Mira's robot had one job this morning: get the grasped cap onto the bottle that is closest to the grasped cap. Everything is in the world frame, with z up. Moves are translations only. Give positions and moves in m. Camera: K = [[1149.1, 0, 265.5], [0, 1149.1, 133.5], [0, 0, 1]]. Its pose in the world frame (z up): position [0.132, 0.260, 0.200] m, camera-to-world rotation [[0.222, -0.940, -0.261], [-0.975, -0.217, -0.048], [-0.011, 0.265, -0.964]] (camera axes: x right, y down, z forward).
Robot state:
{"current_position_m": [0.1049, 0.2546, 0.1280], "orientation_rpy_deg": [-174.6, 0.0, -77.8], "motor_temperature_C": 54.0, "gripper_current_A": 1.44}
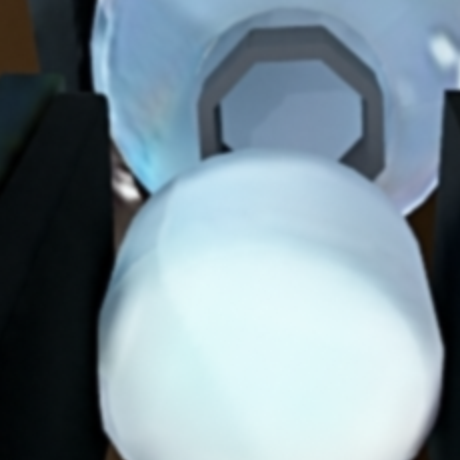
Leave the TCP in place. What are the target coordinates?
[0.1049, 0.2546, 0.1280]
